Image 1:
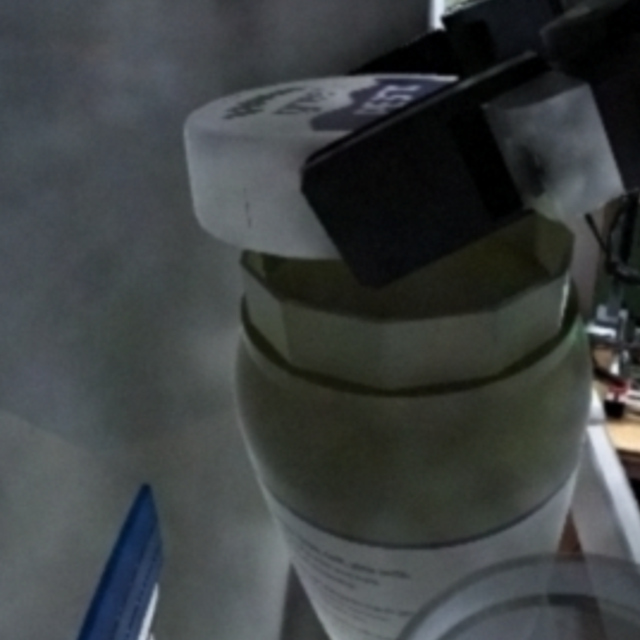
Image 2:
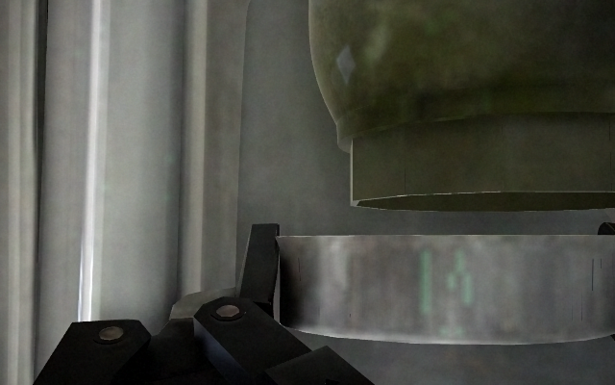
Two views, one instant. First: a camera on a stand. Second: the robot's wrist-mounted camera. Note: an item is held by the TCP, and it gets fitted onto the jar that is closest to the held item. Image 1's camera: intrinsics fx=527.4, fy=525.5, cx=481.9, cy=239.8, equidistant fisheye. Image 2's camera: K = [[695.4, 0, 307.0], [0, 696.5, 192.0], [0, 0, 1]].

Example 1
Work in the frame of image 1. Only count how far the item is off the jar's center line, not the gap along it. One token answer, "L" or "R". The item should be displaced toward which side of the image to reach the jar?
R
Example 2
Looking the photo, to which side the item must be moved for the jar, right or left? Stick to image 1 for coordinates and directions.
Right
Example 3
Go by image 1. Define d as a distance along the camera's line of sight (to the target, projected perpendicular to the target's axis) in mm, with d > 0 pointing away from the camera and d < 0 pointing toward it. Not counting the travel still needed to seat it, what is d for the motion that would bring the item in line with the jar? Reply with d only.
-12.2
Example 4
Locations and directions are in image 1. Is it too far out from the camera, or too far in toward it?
Too far out from the camera, 12.2 mm.
